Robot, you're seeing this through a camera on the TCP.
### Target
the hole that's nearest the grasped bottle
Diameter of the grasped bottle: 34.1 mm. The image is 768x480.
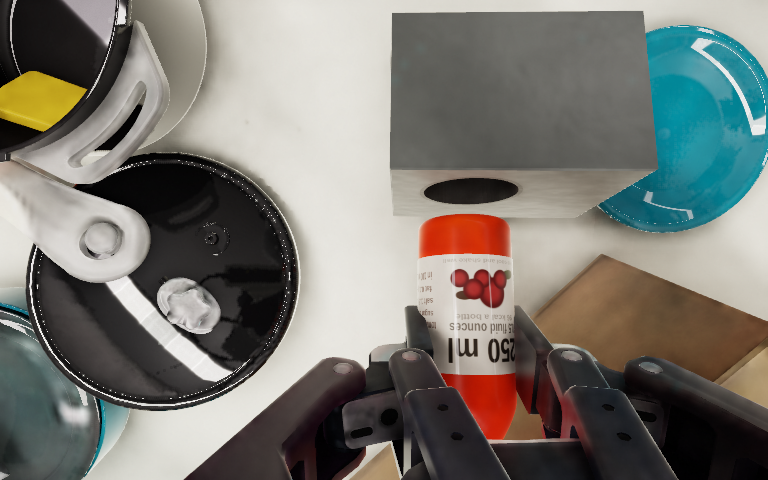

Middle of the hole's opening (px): (470, 192)
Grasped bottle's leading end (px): (463, 221)
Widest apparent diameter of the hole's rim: 95 px
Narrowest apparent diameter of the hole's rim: 26 px
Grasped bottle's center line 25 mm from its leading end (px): (464, 289)
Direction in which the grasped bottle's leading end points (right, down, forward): [0.01, -0.98, 0.18]
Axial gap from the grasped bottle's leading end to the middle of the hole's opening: 11.2 mm
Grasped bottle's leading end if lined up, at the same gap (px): (470, 221)
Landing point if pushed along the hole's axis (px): (463, 192)
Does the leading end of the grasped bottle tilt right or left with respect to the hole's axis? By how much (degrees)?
0°
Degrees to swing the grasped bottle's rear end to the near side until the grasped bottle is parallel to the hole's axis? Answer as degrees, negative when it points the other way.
0
